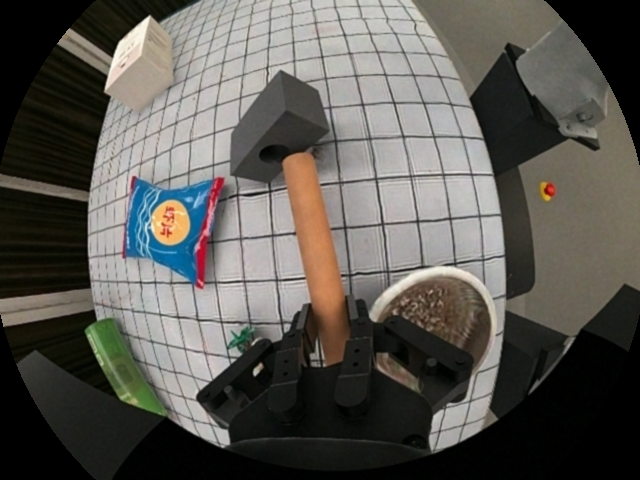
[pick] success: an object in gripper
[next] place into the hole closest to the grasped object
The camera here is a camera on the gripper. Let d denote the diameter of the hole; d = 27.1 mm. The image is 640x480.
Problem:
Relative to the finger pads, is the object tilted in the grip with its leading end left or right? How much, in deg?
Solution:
0 degrees
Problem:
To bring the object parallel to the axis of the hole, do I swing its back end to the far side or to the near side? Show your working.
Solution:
If it were straight, the object would be seen about 55° from end-on
It's seen about 63° from end-on
Its back end leans 63 - 55 = 8° to the far side, so its leading end points to the near side
Answer: Near side
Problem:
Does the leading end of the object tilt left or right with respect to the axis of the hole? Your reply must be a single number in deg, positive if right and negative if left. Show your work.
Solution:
Leading end at [297, 160]
50 mm back along its center line: [310, 217]
If it were straight, that would be at [307, 215]
The difference has a component of 3.3 px right
At about 1.32 px/mm, that's 3.3 / 1.32 = 2.5 mm
Its back end leans asin(2.5 / 50) = 3° that way, so its leading end points left
Answer: -3
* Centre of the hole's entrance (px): [274, 154]
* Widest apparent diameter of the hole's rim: 32 px
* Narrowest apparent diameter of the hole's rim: 19 px
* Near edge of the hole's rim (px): [272, 144]
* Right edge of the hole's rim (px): [290, 152]
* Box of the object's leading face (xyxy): [282, 152, 313, 167]
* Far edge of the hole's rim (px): [276, 163]
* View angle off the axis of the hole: 52 degrees
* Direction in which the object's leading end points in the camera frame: [-0.22, -0.97, 0.10]
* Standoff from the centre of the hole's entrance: 9.9 mm
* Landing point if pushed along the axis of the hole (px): [296, 151]
